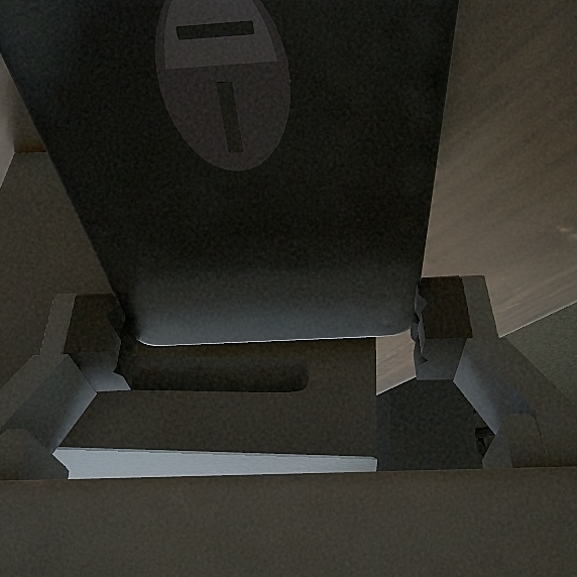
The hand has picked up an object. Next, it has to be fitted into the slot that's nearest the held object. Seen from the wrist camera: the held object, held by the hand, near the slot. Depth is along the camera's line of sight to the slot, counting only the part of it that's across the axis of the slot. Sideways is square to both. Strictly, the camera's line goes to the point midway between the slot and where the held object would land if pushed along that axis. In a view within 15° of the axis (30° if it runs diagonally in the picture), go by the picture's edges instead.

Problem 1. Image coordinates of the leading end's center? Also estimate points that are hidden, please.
(273, 336)
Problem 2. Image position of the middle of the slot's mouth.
(171, 373)
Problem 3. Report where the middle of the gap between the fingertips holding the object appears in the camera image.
(268, 295)
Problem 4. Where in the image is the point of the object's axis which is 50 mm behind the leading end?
(246, 173)
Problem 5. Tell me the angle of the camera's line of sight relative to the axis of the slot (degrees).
31°
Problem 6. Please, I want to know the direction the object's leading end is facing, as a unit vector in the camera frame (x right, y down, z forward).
[0.09, 0.60, 0.80]
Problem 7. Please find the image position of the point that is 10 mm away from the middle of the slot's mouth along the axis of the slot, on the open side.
(160, 355)
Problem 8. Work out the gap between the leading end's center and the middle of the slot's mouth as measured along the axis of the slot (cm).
1.20 cm
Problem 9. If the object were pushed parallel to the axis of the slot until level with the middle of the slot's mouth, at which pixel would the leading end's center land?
(279, 360)
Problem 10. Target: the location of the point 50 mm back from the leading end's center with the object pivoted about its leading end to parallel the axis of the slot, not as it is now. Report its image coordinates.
(240, 192)
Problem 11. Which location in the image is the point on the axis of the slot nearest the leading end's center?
(158, 351)
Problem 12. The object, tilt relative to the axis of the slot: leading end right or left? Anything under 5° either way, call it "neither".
neither
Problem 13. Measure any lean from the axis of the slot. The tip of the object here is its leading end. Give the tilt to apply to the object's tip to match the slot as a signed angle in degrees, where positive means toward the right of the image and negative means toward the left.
+3°
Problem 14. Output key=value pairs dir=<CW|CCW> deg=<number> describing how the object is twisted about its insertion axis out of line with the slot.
dir=CCW deg=4
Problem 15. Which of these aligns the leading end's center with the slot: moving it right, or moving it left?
left
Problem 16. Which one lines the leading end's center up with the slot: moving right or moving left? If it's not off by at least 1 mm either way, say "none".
left
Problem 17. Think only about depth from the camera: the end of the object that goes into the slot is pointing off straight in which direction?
Toward the camera
